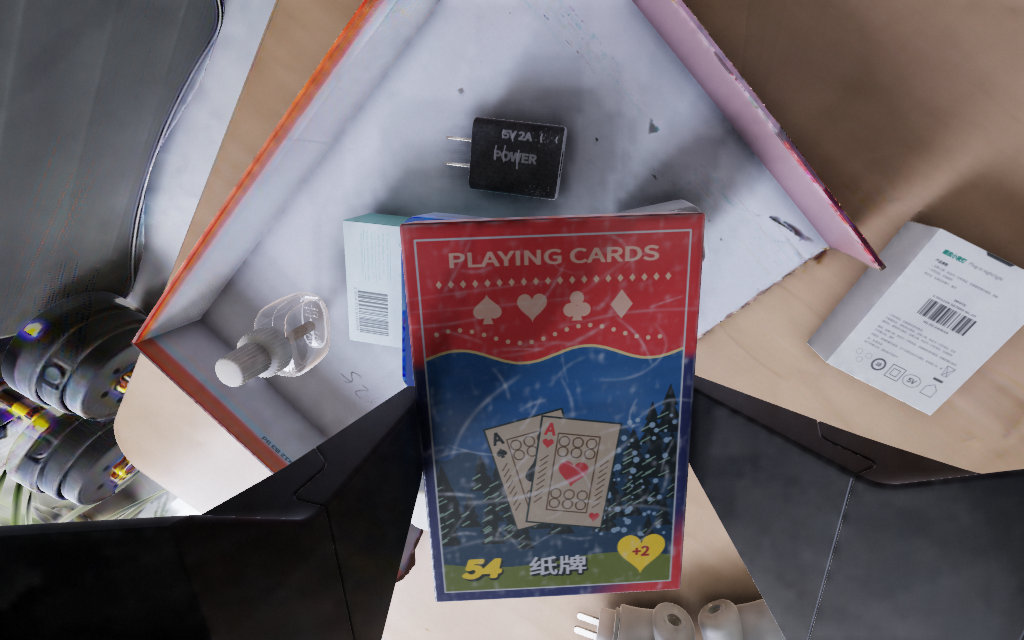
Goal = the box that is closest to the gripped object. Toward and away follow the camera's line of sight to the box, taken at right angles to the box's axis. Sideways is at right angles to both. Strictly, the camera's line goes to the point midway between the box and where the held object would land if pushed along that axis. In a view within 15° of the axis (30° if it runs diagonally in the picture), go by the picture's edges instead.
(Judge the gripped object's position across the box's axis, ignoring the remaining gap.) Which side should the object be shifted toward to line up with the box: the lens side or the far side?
the far side
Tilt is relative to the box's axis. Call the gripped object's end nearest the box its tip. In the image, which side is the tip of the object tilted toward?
Left
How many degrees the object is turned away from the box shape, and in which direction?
7° counterclockwise
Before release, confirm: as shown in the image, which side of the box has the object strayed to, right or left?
Right
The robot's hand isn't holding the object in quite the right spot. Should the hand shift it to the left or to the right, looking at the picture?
It should shift it to the left.
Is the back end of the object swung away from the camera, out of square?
No
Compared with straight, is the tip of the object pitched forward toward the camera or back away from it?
The tip is pitched back away from the camera.
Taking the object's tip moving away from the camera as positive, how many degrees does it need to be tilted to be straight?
-11°
